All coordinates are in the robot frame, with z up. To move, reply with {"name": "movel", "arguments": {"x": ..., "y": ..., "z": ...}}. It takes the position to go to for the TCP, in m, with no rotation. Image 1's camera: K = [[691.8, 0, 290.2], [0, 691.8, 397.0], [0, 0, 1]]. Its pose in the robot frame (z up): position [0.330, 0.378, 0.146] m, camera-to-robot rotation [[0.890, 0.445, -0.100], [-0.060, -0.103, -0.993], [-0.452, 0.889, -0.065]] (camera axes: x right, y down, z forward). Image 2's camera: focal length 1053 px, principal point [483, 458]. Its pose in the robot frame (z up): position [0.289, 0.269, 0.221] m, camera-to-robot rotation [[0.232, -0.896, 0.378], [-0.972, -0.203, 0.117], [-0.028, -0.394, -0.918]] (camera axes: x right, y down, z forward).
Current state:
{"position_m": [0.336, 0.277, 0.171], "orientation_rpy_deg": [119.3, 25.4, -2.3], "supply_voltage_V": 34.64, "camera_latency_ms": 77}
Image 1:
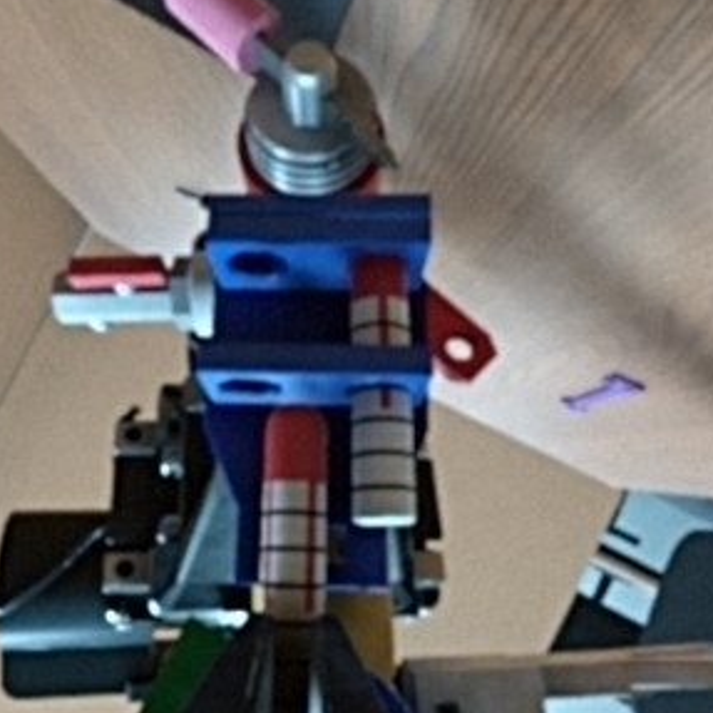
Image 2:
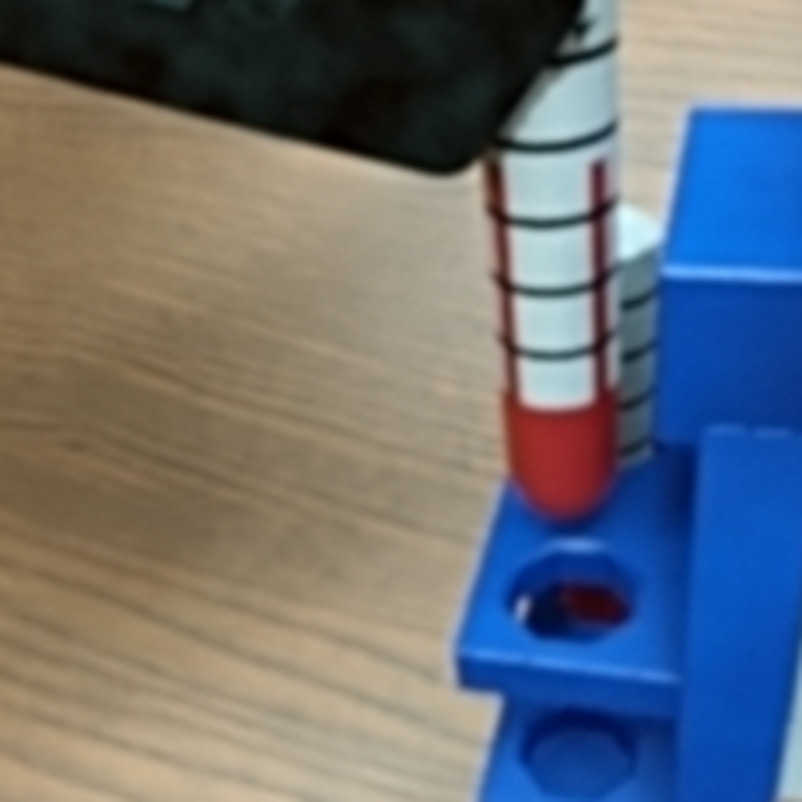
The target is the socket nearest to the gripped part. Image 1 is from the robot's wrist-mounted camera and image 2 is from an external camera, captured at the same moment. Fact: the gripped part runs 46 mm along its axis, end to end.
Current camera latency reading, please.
77 ms
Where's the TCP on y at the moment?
0.277 m
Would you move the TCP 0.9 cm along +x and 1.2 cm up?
{"name": "movel", "arguments": {"x": 0.345, "y": 0.277, "z": 0.183}}
